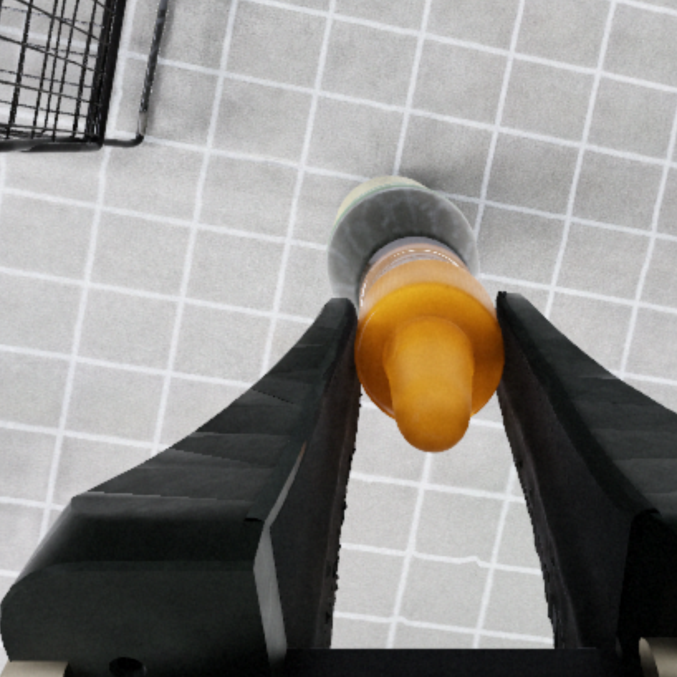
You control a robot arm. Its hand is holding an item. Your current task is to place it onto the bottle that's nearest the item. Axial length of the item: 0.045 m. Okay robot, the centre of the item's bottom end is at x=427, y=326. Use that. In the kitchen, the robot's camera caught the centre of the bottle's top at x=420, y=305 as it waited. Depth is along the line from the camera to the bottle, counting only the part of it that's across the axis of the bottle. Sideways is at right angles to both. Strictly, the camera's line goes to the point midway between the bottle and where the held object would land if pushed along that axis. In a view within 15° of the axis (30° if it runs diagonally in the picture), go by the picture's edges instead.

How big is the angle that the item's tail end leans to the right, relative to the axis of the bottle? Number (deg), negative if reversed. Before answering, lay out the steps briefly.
Leading end at x=427, y=326
30 mm back along its center line: x=430, y=384
If it were straight, that would be at x=450, y=383
The difference has a component of 18.3 px to the left
At about 5.8 px/mm, that's 18.3 / 5.8 = 3.2 mm
Its tail end leans asin(3.2 / 30) = 6° that way, so its leading end points to the right
=> -6
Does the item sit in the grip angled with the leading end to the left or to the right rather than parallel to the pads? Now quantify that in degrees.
0 degrees
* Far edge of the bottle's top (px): x=438, y=350
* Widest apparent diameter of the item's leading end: 138 px
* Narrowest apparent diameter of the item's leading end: 134 px
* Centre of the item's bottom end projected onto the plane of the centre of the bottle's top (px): x=418, y=304
